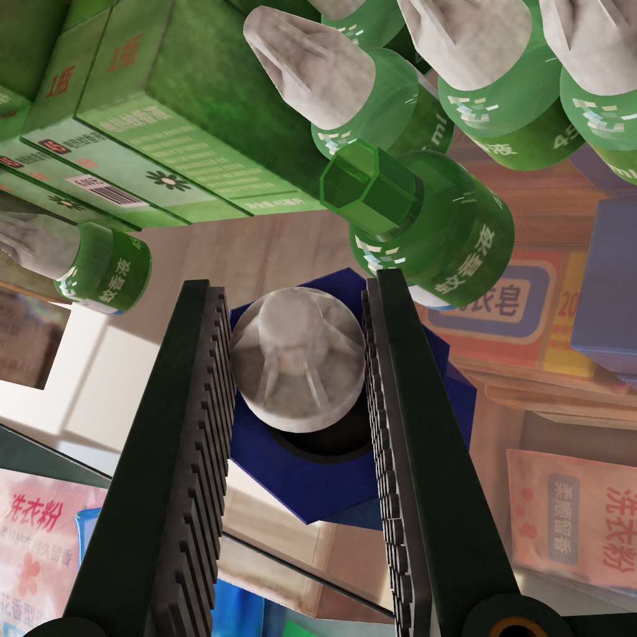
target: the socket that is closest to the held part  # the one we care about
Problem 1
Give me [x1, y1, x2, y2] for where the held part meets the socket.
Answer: [110, 250, 390, 530]
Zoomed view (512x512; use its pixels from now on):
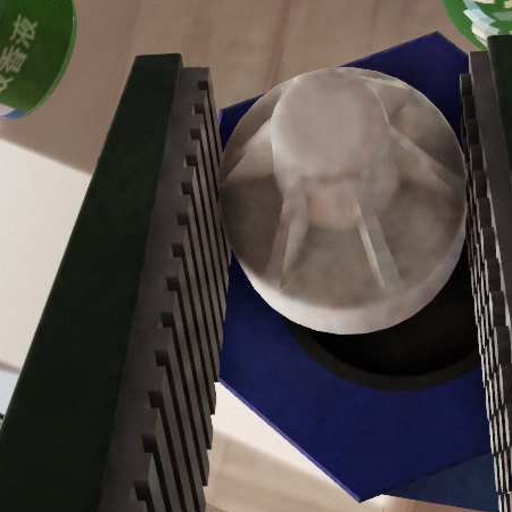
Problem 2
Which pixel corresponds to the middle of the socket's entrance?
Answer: (399, 256)
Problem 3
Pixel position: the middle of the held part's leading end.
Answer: (349, 217)
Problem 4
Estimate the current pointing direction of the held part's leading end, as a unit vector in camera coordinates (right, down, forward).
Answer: [0.02, 0.28, 0.96]
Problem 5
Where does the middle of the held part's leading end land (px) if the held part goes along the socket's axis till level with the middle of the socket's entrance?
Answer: (351, 225)
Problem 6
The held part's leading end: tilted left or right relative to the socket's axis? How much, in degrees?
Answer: 0°
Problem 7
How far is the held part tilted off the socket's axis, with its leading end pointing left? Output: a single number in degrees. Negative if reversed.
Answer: 0
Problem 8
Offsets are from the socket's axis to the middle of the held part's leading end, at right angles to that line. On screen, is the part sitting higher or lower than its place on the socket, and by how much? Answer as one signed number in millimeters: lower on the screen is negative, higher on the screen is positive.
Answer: +3.8 mm
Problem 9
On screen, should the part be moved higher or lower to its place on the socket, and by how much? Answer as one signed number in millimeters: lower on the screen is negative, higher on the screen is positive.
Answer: -3.8 mm
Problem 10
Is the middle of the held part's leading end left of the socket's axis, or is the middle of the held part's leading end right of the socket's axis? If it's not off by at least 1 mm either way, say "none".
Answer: left
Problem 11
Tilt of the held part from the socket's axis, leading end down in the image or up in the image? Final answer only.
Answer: down
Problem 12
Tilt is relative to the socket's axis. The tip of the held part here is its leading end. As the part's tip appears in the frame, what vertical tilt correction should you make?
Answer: Tip tilted up
